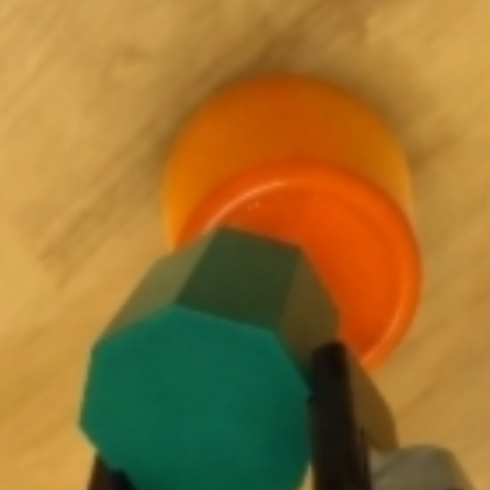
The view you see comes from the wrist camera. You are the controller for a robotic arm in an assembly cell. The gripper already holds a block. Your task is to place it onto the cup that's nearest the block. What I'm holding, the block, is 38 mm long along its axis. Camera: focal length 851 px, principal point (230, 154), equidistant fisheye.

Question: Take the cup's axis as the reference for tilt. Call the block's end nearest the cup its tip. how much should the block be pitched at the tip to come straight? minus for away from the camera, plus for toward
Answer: -2°

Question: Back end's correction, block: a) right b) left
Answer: a

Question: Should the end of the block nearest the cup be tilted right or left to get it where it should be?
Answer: left

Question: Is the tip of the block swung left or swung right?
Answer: It's swung right.

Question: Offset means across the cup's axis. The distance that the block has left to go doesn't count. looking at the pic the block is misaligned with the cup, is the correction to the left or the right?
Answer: to the right

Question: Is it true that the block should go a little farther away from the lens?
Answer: Yes

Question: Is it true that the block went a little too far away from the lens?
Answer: No

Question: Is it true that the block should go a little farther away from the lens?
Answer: Yes
